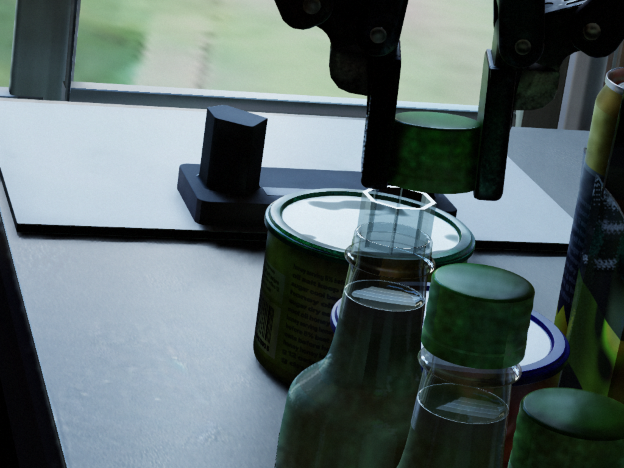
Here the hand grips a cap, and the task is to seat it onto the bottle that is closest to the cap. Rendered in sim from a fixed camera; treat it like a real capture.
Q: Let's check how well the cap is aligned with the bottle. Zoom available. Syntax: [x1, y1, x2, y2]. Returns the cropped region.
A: [310, 70, 540, 300]
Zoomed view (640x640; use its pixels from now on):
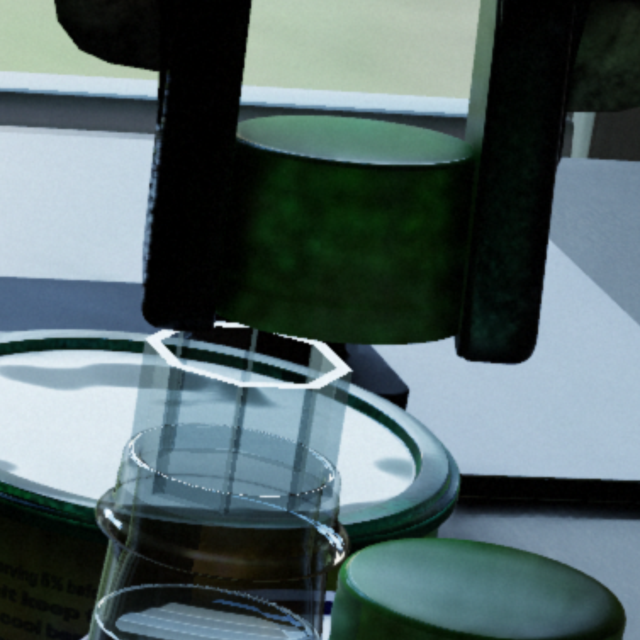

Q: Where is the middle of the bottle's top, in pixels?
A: (249, 354)

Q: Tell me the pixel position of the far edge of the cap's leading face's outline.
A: (340, 287)

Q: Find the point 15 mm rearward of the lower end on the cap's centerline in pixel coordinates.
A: (350, 166)

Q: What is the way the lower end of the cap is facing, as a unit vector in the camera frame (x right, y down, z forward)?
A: [-0.08, 0.97, 0.24]

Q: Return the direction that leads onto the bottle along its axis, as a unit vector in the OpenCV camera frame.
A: [-0.13, 0.93, 0.33]

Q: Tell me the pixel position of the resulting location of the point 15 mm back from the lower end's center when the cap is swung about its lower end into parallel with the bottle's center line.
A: (359, 171)

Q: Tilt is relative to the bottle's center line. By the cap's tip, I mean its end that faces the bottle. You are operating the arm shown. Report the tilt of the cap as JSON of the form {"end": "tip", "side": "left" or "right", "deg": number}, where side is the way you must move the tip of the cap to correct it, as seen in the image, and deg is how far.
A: {"end": "tip", "side": "left", "deg": 3}

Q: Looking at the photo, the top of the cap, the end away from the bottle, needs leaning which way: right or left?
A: right

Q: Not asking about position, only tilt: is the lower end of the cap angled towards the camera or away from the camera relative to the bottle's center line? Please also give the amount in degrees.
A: towards, 5°

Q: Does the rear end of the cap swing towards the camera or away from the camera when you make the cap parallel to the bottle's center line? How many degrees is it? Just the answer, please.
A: towards, 5°

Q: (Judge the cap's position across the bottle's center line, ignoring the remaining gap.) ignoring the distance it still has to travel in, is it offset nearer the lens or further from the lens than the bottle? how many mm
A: further from the lens, 3.2 mm
